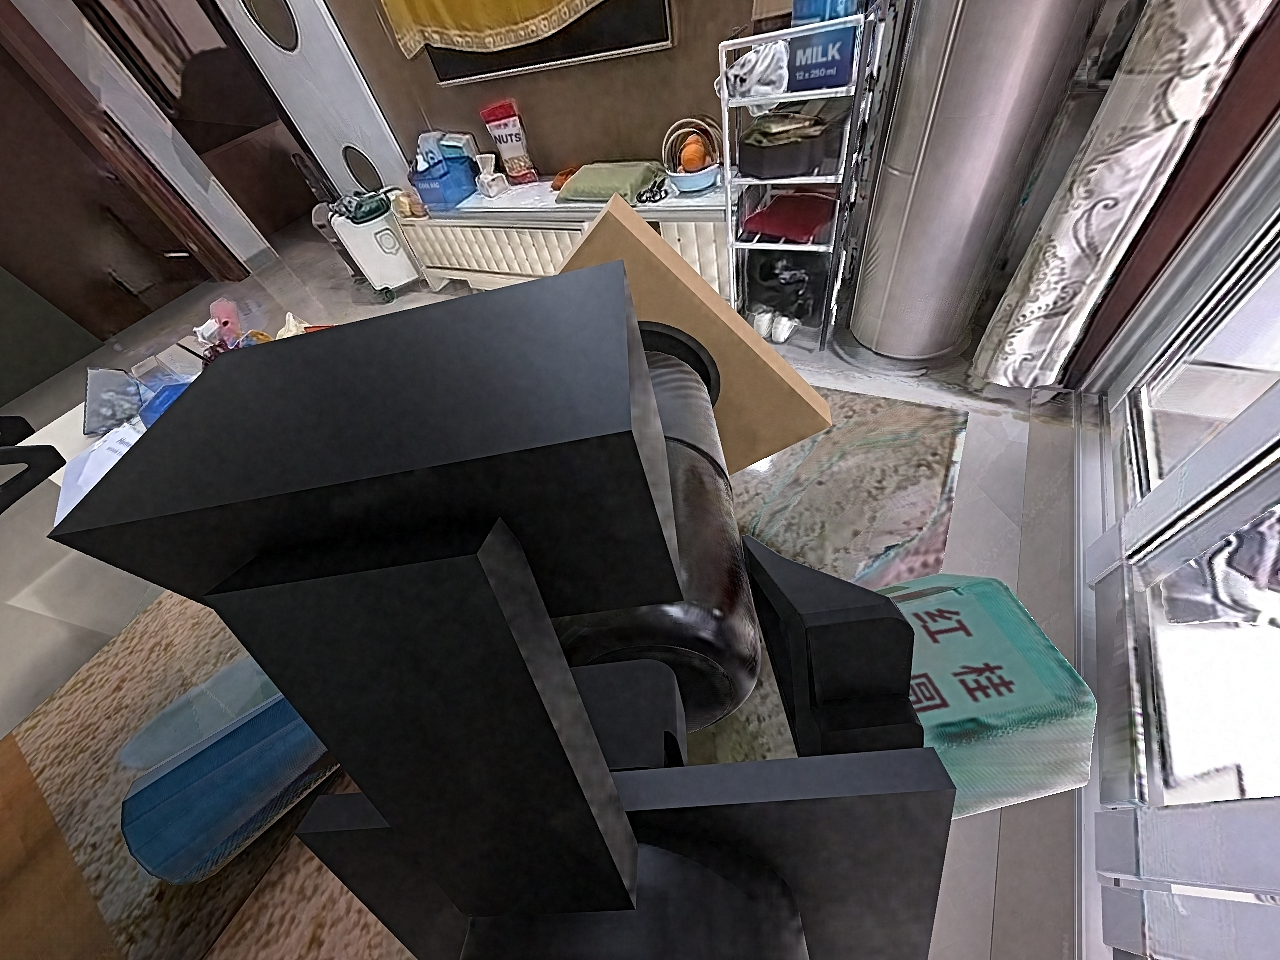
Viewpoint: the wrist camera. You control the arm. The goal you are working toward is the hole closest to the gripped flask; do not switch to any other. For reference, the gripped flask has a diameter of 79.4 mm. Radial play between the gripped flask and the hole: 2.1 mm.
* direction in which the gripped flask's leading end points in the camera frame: [0.01, -0.58, 0.82]
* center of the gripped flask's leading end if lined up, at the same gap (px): [640, 414]
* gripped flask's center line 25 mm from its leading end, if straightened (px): [640, 444]
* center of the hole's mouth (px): [646, 384]
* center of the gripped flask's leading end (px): [646, 413]

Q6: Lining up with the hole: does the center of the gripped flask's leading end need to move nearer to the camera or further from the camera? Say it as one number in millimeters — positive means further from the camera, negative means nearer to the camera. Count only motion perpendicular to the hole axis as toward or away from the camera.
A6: 1.7

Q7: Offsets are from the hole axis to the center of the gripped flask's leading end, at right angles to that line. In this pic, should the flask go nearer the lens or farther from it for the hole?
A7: Farther
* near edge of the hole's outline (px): [657, 331]
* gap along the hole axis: 27.8 mm

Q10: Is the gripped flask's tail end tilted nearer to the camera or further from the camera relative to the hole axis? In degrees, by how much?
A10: 19.4° nearer

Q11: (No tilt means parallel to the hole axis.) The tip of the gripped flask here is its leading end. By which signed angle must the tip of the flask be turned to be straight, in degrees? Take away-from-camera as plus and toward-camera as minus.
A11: -19.4°
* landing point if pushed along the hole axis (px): [651, 383]
